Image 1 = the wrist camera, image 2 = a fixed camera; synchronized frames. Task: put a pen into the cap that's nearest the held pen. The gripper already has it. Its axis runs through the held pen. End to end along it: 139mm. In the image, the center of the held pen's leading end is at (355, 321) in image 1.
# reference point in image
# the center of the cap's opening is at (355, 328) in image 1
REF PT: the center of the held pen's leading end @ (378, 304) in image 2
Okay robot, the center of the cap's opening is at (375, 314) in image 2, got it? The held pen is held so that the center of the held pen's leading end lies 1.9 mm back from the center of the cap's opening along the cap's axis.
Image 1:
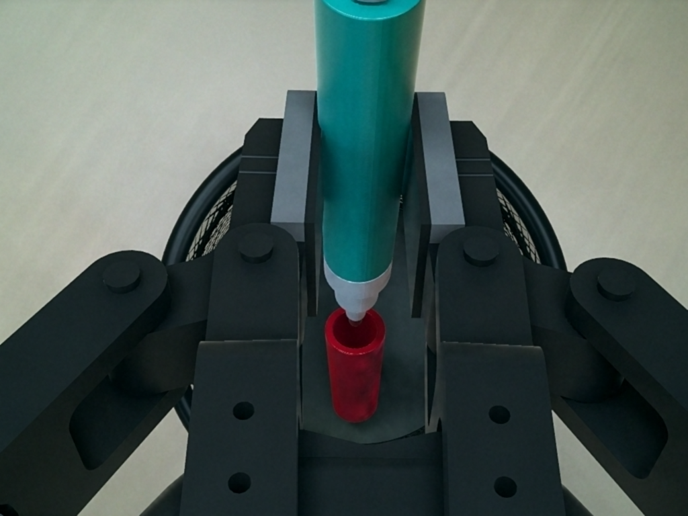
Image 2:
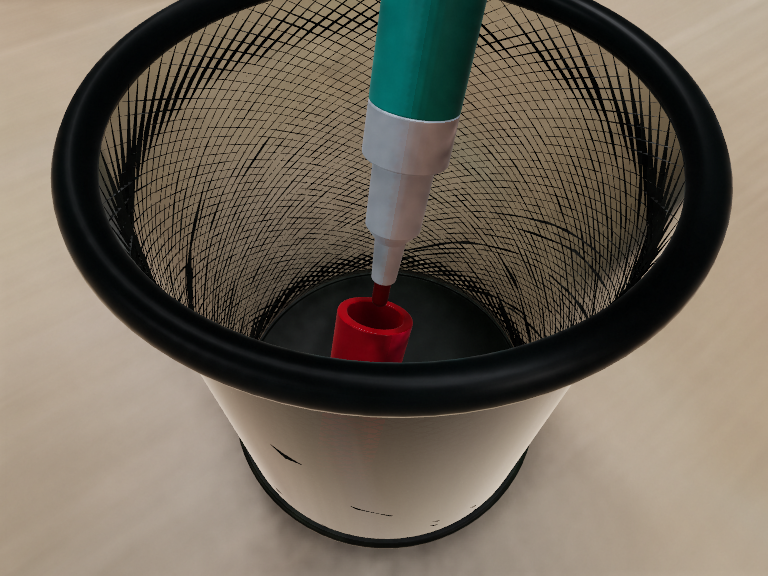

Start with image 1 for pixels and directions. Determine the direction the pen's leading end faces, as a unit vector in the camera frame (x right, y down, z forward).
[0.00, 0.44, 0.90]
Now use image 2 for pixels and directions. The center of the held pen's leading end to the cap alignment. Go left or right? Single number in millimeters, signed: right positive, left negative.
-0.2
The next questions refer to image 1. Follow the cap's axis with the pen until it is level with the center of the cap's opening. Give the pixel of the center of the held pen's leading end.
(355, 325)
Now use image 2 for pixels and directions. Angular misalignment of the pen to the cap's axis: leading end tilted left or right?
Right
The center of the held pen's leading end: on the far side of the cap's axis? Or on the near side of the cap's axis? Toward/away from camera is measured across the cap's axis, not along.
Far side
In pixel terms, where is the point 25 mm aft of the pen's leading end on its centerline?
(397, 202)
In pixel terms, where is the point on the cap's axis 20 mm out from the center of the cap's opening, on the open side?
(394, 228)
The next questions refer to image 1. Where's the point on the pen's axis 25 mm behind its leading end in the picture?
(356, 284)
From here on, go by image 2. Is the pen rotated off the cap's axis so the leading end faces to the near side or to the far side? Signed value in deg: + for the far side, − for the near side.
12
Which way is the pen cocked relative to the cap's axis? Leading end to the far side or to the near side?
Far side
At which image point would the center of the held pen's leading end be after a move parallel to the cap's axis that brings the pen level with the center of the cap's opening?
(377, 312)
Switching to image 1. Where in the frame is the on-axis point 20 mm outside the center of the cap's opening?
(355, 286)
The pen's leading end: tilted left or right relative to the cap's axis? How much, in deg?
1° left
